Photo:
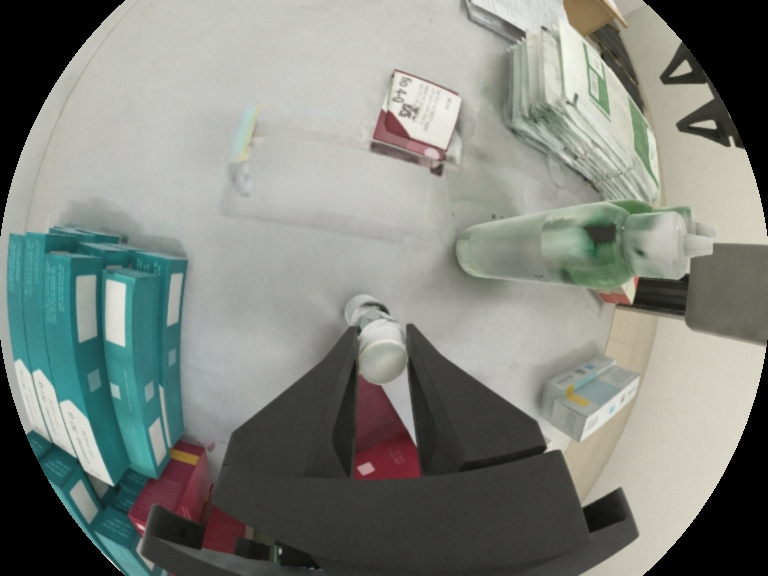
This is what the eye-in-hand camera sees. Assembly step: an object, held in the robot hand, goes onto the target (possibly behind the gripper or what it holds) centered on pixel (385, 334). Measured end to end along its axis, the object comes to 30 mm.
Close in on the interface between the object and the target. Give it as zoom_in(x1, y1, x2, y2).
zoom_in(340, 280, 440, 380)
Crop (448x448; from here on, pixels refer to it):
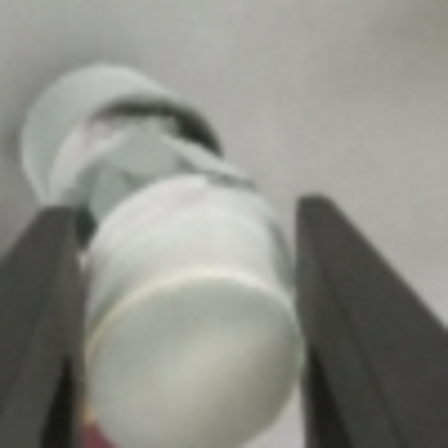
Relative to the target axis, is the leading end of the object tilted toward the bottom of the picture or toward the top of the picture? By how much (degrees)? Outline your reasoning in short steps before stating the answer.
Leading end at (184, 269)
20 mm back along its center line: (190, 335)
If it were straight, that would be at (238, 329)
The difference has a component of 4.2 px toward the bottom of the picture
At about 10.49 px/mm, that's 4.2 / 10.49 = 0.4 mm
Its tail end leans asin(0.4 / 20) = 1° that way, so its leading end points toward the top of the picture
Final answer: up, 1°
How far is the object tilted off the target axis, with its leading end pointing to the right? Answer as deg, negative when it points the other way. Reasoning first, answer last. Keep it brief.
Leading end at (184, 269)
20 mm back along its center line: (190, 335)
If it were straight, that would be at (238, 329)
The difference has a component of 46.9 px to the left
At about 10.87 px/mm, that's 46.9 / 10.87 = 4.3 mm
Its tail end leans asin(4.3 / 20) = 12° that way, so its leading end points to the right
Final answer: 12
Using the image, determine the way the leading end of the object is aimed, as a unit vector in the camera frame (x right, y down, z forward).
[-0.03, -0.11, 0.99]
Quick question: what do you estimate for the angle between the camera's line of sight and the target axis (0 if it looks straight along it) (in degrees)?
21°
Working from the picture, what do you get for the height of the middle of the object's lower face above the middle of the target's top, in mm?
5.8 mm
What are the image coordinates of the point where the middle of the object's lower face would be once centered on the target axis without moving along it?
(215, 257)
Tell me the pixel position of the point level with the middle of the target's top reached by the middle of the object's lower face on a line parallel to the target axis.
(171, 255)
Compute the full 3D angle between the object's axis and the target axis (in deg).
13°
